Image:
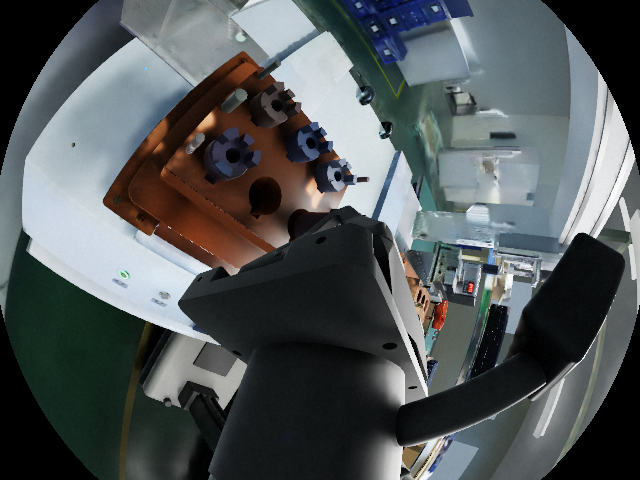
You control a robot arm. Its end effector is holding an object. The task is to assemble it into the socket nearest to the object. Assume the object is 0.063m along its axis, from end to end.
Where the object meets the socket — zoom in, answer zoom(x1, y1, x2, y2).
zoom(250, 180, 350, 280)
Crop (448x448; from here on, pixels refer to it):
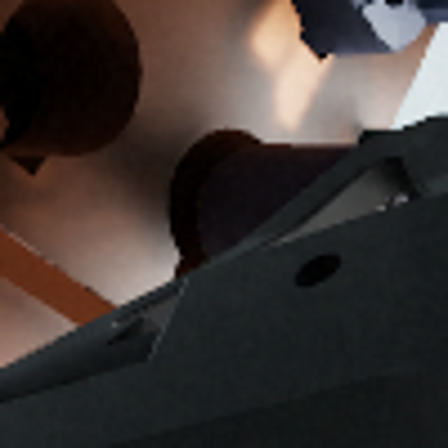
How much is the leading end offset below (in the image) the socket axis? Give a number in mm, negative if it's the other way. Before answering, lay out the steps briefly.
Leading end at (260, 219), socket at (225, 215)
Gap along the axis ≈ 6.7 mm
Pushed straight in, it lands at (236, 217)
Its miss has a component of 0.3 px toward the bottom of the picture
Scale that way ≈ 5.26 px/mm
Offset = 0.3 / 5.26 = 0.1 mm
=> 0.1
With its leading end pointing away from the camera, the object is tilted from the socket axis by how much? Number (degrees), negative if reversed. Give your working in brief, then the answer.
Leading end at (260, 219)
10 mm back along its center line: (291, 223)
If it were straight, that would be at (298, 223)
The difference has a component of 6.2 px nearer to the camera
At about 3.98 px/mm, that's 6.2 / 3.98 = 1.6 mm
Its back end leans asin(1.6 / 10) = 9° that way, so its leading end points further from the camera
=> 9
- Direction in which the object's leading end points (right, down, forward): [-0.59, -0.11, 0.80]
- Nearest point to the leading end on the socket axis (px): (249, 218)
